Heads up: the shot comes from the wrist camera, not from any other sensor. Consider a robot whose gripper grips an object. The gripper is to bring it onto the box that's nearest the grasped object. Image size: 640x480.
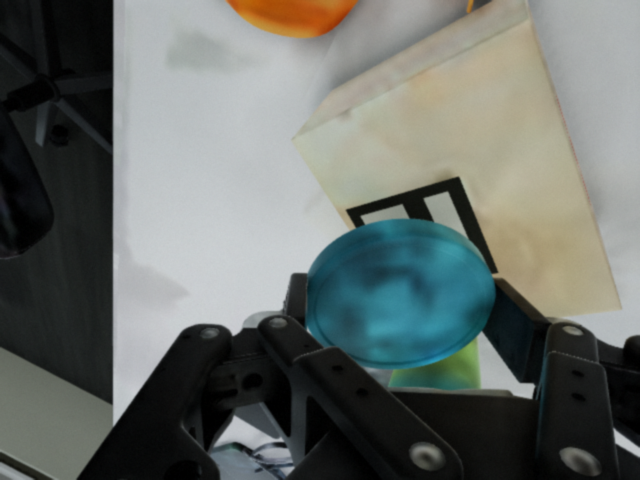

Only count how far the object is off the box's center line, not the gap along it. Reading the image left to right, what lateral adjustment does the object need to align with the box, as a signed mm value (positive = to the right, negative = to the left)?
+18.9 mm

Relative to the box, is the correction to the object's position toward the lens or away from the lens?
Toward the lens

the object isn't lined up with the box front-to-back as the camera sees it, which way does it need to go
forward, toward the camera

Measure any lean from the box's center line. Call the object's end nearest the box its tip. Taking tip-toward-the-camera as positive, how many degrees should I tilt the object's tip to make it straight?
4 degrees

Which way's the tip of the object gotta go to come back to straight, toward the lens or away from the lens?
Toward

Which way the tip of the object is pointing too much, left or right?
It points too much to the left.
